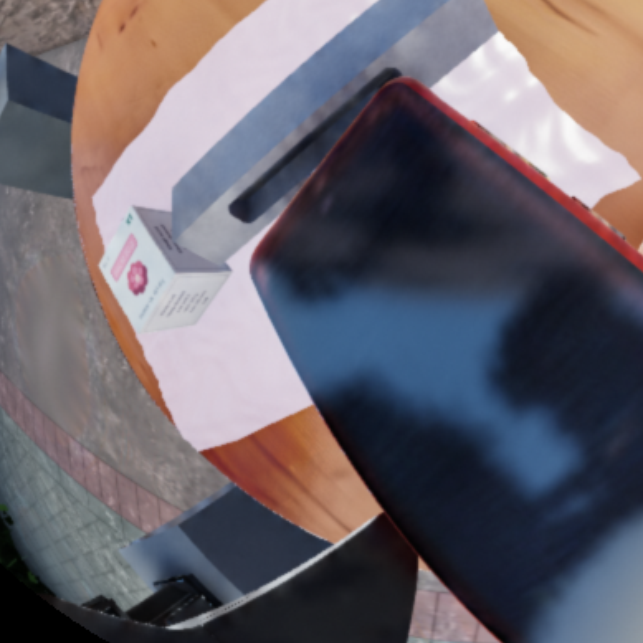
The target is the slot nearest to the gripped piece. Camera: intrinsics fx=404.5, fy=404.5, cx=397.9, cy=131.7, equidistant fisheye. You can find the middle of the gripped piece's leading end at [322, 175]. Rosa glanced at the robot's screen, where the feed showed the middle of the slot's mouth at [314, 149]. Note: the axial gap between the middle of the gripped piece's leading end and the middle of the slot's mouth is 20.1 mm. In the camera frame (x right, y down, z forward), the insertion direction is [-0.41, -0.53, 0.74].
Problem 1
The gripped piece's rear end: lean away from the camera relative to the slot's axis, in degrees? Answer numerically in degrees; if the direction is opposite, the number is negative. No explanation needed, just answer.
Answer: 3
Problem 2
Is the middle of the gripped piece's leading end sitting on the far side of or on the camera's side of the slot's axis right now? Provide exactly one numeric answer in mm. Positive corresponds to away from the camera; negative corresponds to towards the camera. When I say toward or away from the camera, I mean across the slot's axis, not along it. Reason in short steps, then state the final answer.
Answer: Leading end at [322, 175], slot at [314, 149]
Gap along the axis ≈ 20.1 mm
Pushed straight in, it lands at [306, 139]
Its miss has a component of 13.0 px towards the camera
Scale that way ≈ 2.35 px/mm
Offset = 13.0 / 2.35 = 5.5 mm
=> -5.5
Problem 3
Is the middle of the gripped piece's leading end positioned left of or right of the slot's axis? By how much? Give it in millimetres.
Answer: 0.8 mm left
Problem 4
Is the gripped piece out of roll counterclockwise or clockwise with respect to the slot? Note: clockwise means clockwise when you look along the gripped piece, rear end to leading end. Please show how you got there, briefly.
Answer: Across its leading end, its midline runs from [258, 257] to [398, 82]
Matched to the slot, that would run from [245, 252] to [407, 92]
So it's rolled about 9° counterclockwise
=> Counterclockwise
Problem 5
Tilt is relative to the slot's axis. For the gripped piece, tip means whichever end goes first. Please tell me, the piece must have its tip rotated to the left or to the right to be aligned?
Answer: To the right.
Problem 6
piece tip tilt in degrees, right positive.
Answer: -8
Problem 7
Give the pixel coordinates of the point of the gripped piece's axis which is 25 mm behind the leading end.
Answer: [363, 231]
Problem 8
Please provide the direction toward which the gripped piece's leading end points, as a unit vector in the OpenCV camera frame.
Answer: [-0.54, -0.51, 0.67]
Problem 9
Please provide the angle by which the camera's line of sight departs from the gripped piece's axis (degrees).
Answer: 45
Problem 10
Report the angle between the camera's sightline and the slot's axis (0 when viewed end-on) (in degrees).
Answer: 38
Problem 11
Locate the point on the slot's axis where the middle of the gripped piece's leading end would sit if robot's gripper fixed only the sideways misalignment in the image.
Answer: [330, 186]
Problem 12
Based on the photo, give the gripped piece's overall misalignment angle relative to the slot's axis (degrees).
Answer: 9
